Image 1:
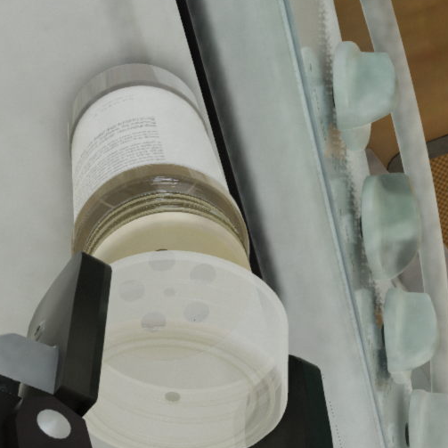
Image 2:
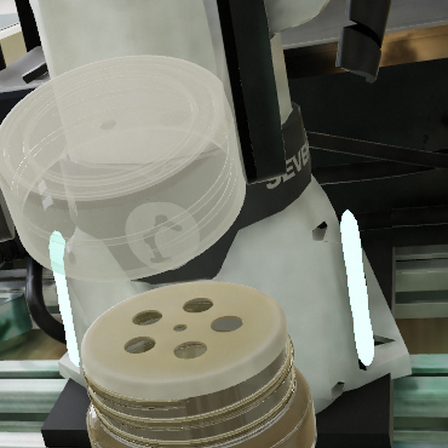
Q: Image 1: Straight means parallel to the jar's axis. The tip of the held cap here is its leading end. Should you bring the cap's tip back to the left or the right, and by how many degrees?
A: The left, 13.8°

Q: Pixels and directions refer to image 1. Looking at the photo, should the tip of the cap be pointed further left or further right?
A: It should be pointed further left.

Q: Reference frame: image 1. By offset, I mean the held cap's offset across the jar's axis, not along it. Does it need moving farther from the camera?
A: Yes.

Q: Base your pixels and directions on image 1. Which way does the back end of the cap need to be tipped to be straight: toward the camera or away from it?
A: The back end needs to be tipped toward the camera.
